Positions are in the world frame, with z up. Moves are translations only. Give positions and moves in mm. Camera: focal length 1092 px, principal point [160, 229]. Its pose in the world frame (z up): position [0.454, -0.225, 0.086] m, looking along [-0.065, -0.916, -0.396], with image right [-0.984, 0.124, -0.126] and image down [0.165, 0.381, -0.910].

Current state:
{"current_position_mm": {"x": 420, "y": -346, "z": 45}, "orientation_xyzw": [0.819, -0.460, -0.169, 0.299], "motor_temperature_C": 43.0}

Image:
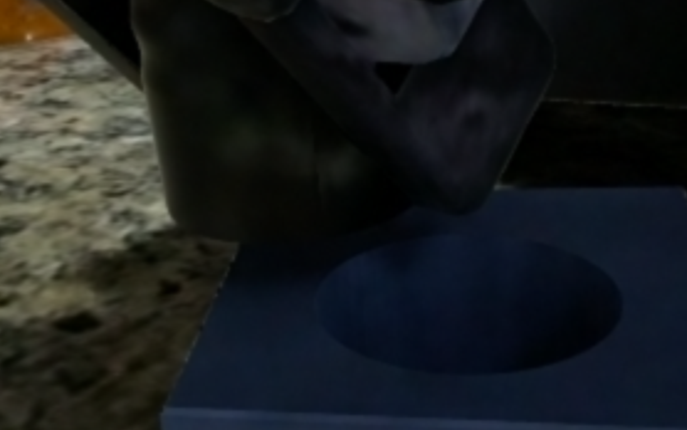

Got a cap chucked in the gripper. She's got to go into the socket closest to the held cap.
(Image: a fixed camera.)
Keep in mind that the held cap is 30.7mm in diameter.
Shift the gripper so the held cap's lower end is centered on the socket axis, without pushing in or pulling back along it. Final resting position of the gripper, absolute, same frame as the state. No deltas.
{"x": 407, "y": -331, "z": 45}
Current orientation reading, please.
[0.819, -0.460, -0.169, 0.299]
